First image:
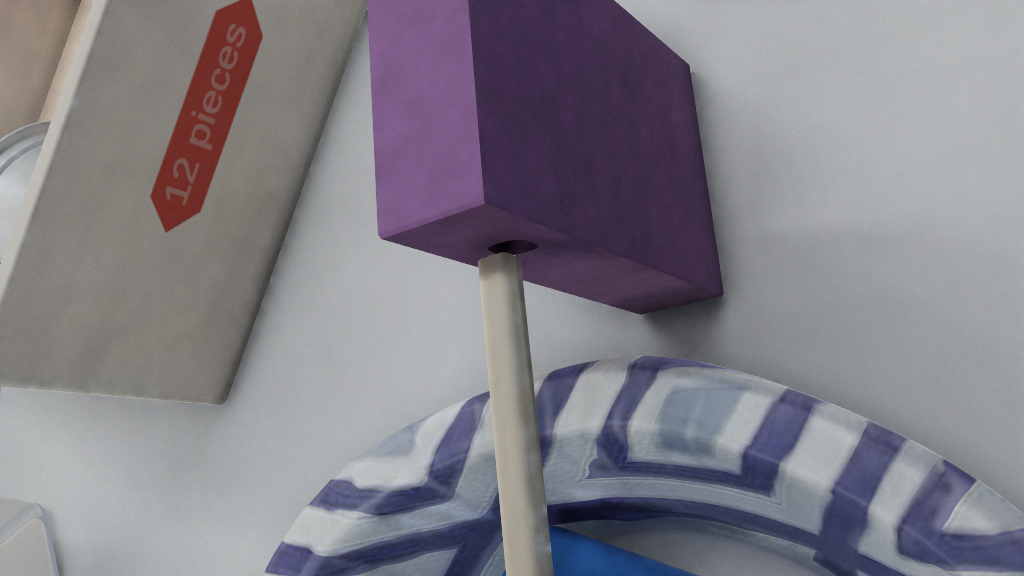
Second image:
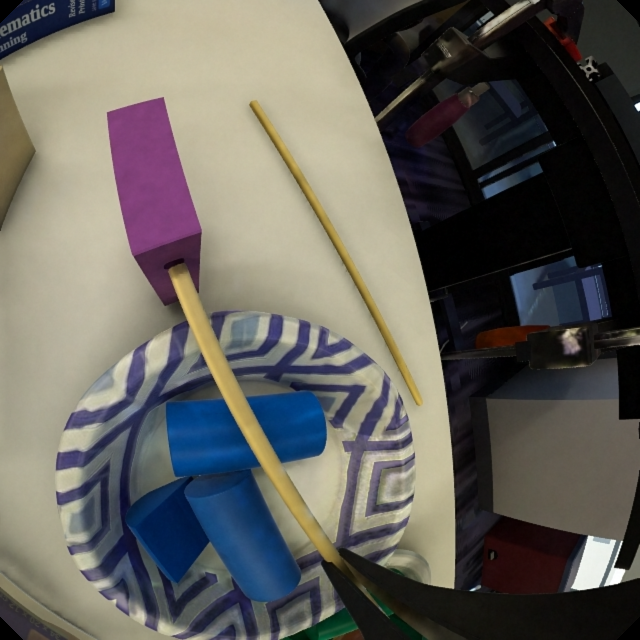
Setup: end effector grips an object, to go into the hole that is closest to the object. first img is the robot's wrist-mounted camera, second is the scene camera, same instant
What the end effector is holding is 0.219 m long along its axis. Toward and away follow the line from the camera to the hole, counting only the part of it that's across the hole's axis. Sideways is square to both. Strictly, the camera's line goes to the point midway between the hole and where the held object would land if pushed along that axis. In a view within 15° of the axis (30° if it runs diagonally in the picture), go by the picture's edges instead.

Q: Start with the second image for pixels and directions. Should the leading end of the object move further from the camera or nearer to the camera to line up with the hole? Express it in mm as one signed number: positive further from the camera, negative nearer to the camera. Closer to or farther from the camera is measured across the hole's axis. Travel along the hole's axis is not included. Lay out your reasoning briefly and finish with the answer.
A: The second image: leading end at (176, 267), hole at (174, 263)
The first image: leading end at (499, 258), hole at (512, 247)
Let g be the gap along the axis, d the offset away from the second image's camera, and s the offset to the right in the second image
s ≈ 0.4 mm
In the second image it looks 1.2 mm out along the axis: 0.95 g + 0.3 d = 1.2
In the first image it looks -1.9 mm across the axis (right is positive): 0.59 d + 0.81 s = -1.9
Solving: g = 2.5 mm, d = -3.8 mm
Final answer: 3.8
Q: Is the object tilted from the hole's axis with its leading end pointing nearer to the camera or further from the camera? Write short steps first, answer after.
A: Leading end at (176, 267)
50 mm back along its center line: (257, 441)
If it were straight, that would be at (250, 443)
The difference has a component of 1.7 px nearer to the camera
At about 1.23 px/mm, that's 1.7 / 1.23 = 1.4 mm
Its rear end leans asin(1.4 / 50) = 2° that way, so its leading end points further from the camera
Final answer: Further
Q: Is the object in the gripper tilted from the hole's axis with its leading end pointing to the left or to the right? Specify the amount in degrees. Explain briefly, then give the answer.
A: Leading end at (176, 267)
50 mm back along its center line: (257, 441)
If it were straight, that would be at (250, 443)
The difference has a component of 7.0 px to the right
At about 3.71 px/mm, that's 7.0 / 3.71 = 1.9 mm
Its rear end leans asin(1.9 / 50) = 2° that way, so its leading end points to the left
Final answer: 2° left
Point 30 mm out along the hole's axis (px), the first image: (532, 472)
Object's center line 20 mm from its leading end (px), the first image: (513, 409)
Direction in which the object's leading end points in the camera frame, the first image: [-0.10, -0.95, 0.30]
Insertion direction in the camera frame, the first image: [-0.08, -0.96, 0.26]
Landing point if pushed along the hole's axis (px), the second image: (174, 259)
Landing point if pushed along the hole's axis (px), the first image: (497, 241)
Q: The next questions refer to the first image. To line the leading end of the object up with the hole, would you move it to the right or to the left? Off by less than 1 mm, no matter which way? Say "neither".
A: Right
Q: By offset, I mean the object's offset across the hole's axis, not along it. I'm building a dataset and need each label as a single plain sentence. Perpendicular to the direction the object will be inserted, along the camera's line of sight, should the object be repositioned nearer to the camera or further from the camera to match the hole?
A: It should be repositioned further from the camera.
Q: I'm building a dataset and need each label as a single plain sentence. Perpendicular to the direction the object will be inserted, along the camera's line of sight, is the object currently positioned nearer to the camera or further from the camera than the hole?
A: It is positioned nearer to the camera.
